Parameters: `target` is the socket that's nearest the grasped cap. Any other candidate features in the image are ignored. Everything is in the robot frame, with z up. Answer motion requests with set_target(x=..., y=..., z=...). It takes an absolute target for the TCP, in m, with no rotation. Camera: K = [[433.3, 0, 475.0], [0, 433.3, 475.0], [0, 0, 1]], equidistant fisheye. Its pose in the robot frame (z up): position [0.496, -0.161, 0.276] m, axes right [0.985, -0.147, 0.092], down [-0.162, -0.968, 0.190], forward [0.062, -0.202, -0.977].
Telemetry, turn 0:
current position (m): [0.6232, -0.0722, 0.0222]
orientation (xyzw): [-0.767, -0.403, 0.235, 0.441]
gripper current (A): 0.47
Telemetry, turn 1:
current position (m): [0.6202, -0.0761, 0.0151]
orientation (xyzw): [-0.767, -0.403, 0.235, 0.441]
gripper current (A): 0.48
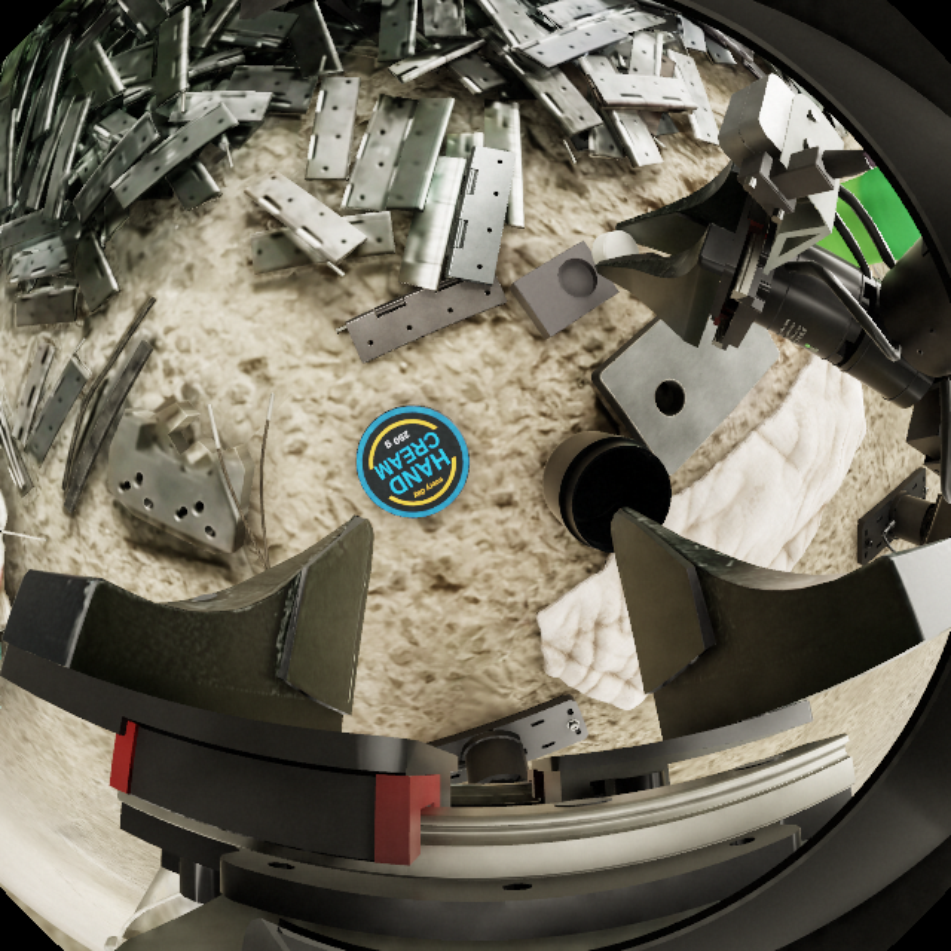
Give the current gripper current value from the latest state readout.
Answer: 0.48 A
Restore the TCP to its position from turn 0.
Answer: set_target(x=0.6232, y=-0.0722, z=0.0222)
